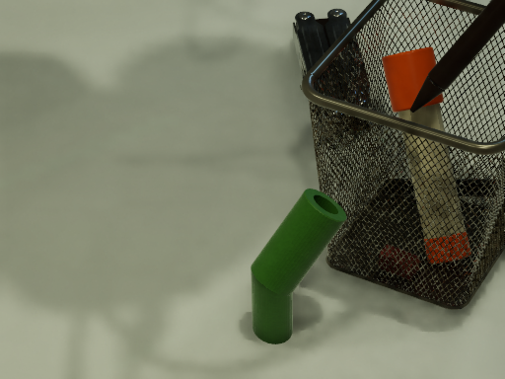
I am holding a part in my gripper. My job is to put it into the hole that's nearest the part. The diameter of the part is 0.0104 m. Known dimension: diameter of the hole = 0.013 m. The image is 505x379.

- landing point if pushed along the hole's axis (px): (338, 211)
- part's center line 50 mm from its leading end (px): (488, 22)
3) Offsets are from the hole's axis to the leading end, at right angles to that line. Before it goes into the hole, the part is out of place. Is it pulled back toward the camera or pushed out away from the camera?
Pushed out
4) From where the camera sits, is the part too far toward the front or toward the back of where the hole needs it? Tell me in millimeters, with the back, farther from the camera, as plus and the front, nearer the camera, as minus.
+3.0 mm
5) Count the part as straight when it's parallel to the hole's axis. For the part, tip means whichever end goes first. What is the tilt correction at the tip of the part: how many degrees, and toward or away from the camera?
3° away from the camera
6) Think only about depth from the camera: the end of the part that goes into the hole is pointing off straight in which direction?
Toward the camera
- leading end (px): (411, 111)
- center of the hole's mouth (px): (325, 204)
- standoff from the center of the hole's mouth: 56.0 mm
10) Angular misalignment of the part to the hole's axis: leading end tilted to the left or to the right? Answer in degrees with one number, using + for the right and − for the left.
-5
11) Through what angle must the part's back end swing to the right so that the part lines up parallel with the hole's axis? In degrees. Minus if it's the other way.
-5
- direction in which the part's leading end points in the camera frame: [-0.62, 0.73, 0.31]
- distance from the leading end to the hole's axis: 6.9 mm
